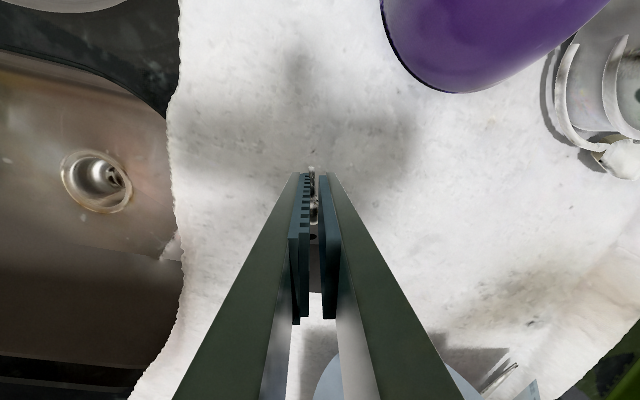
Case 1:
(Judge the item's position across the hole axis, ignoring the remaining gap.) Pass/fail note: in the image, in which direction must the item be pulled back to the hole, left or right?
Left
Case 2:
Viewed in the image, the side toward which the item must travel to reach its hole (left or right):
Left
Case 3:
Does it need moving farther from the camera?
Yes.
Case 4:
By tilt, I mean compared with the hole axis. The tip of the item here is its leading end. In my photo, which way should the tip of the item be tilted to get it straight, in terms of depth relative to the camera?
Toward the camera
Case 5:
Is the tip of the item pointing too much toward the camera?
No
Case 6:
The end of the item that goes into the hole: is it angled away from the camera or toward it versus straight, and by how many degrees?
Away from the camera, 20°
